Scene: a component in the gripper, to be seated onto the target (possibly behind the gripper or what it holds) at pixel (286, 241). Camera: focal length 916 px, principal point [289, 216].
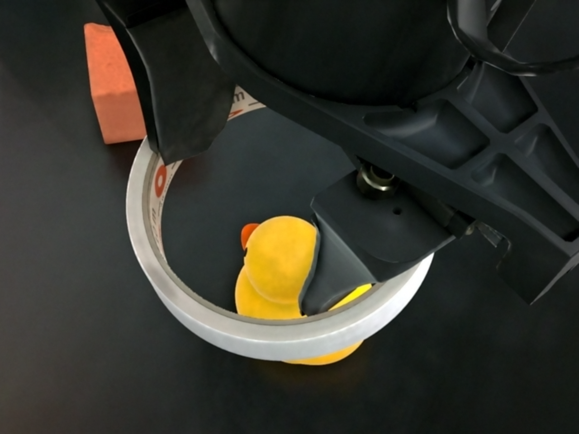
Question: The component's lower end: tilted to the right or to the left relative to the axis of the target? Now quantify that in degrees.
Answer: 5° right

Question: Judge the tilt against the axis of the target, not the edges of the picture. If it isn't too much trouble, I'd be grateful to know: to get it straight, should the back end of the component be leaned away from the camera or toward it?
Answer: Away

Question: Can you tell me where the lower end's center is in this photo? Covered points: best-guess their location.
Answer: [287, 215]

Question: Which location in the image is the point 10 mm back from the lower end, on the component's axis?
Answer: [284, 200]

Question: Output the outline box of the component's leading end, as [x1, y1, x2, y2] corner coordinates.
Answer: [140, 87, 438, 361]

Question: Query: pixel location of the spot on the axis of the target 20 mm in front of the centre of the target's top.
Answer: [287, 210]

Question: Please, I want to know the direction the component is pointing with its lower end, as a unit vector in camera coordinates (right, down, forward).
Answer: [0.08, 0.42, 0.91]

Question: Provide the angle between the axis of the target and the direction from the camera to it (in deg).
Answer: 27

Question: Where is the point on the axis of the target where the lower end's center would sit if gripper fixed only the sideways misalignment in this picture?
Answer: [287, 213]

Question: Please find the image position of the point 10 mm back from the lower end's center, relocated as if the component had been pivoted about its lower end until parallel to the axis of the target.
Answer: [287, 198]

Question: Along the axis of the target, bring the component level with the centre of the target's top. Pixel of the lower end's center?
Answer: [286, 242]
